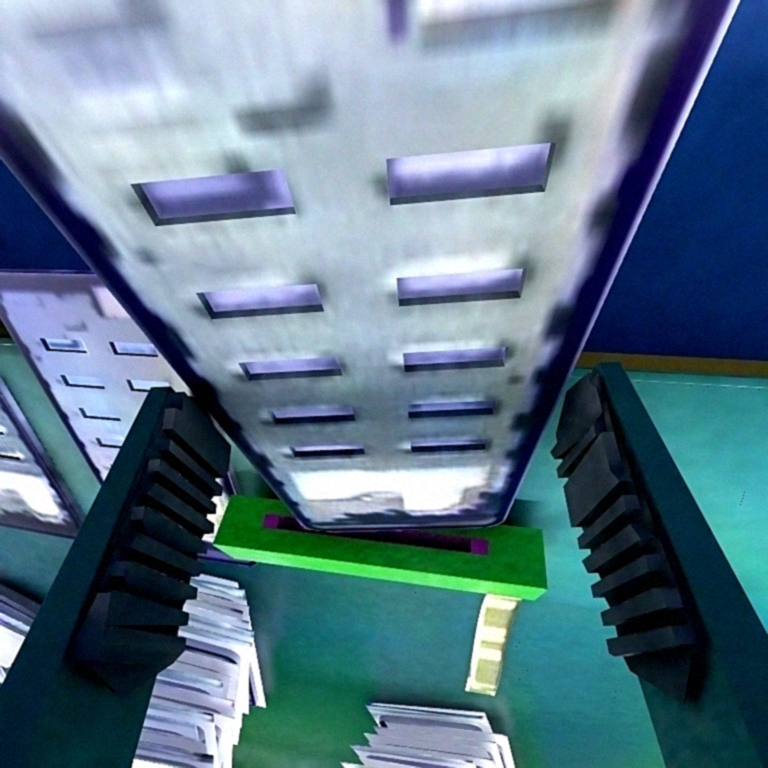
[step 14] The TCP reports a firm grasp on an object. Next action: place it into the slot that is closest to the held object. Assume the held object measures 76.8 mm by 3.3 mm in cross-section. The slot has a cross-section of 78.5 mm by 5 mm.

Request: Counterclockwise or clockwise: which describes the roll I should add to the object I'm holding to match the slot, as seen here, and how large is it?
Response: Clockwise, 8°.
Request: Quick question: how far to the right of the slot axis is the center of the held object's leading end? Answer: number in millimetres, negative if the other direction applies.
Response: +13
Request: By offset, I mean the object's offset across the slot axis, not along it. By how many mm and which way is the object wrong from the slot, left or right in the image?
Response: 13 mm right
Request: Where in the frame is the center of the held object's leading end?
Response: (402, 525)
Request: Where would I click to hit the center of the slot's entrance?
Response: (370, 533)
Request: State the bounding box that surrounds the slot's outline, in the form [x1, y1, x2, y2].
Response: [276, 516, 471, 552]
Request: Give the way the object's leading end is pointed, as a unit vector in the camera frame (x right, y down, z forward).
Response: [0.09, 0.60, 0.79]
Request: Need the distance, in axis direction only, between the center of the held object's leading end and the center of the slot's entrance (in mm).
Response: 2 mm
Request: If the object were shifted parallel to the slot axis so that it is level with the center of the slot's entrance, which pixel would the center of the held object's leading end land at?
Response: (402, 527)
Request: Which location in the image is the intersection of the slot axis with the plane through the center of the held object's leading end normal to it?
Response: (370, 531)
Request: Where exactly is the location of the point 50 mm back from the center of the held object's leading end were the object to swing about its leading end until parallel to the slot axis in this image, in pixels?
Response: (392, 473)
